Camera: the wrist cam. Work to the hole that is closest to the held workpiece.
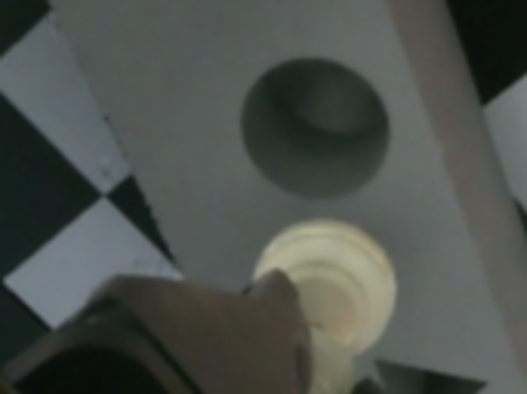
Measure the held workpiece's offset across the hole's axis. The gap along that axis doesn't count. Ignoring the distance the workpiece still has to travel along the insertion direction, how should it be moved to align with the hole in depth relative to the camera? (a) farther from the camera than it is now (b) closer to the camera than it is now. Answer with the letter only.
b

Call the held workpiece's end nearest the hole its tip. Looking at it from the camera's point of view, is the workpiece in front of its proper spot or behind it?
behind

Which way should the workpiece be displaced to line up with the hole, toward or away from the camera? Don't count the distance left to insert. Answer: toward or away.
toward

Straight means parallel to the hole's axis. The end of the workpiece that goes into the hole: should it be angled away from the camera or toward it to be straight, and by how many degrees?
Toward the camera, 5°

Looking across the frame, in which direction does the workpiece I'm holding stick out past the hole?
To the right.
